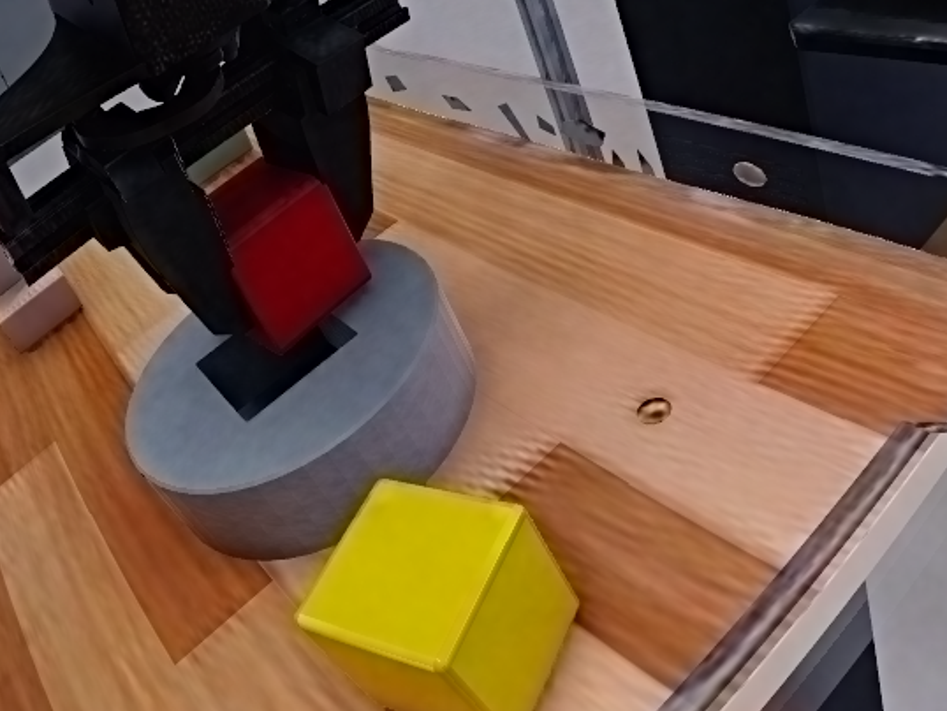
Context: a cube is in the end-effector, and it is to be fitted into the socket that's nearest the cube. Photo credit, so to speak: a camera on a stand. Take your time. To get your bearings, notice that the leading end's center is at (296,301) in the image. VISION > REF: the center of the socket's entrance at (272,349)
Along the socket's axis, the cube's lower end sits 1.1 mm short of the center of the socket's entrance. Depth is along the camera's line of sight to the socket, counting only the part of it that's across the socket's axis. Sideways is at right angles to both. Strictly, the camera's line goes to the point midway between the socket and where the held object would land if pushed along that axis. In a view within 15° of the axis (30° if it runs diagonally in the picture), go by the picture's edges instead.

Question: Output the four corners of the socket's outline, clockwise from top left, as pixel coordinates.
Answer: (194,364), (295,287), (358,333), (246,422)

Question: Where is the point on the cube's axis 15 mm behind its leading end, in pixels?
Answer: (267,250)

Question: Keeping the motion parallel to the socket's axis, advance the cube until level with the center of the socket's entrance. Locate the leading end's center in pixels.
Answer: (298,305)

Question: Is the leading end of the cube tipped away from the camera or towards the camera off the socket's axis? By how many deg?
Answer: 0.7° towards

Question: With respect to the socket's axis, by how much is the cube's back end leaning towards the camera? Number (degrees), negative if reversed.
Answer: -0.7

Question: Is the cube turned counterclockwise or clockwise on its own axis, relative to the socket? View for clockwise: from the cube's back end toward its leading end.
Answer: Counterclockwise

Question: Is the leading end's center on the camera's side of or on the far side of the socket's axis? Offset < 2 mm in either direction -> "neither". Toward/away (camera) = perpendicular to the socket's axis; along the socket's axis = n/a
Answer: Far side

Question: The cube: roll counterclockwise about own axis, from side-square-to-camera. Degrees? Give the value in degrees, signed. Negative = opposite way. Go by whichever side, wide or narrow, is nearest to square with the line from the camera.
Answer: +17.5
